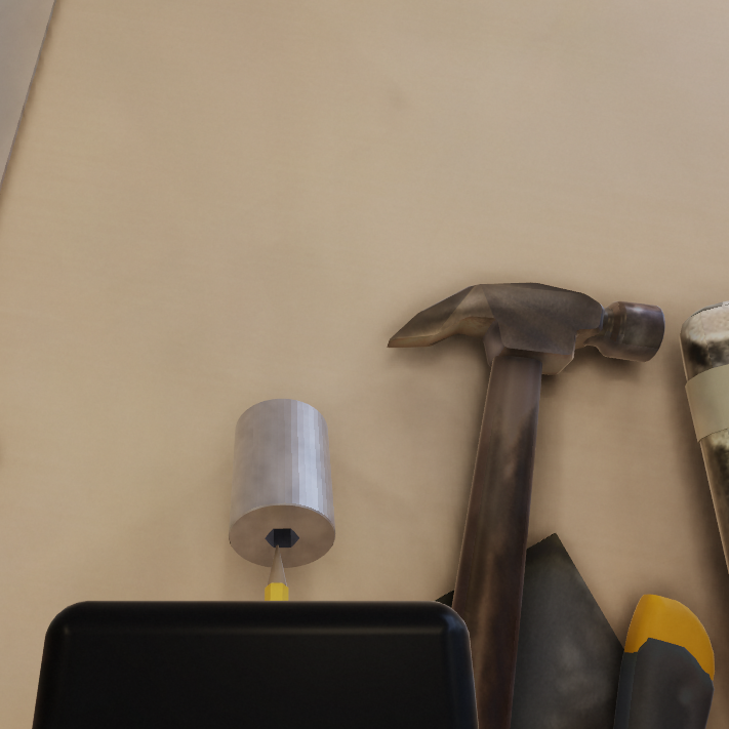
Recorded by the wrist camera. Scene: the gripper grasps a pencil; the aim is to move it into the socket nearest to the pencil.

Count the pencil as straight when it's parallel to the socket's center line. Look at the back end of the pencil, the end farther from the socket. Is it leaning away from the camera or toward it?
Away
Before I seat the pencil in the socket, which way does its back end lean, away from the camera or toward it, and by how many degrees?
Away from the camera, by 5 degrees.
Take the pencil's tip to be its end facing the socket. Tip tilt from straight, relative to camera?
5° toward the camera.
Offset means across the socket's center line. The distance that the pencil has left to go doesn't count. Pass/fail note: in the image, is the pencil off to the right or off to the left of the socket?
Off to the left
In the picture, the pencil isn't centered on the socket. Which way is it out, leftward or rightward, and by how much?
Leftward, 2 mm
